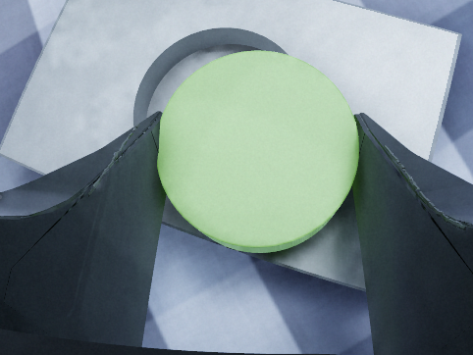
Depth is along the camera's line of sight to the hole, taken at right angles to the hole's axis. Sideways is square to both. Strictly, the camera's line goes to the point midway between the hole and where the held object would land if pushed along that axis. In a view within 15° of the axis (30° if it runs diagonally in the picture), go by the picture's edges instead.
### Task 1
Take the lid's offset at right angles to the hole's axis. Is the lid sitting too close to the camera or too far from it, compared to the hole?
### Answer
Too close
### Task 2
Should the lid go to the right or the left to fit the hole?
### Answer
It should go to the left.
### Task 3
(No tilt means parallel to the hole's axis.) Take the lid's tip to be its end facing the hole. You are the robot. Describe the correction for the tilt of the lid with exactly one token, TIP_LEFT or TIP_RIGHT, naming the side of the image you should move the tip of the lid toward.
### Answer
TIP_RIGHT
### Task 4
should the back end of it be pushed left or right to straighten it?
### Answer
left
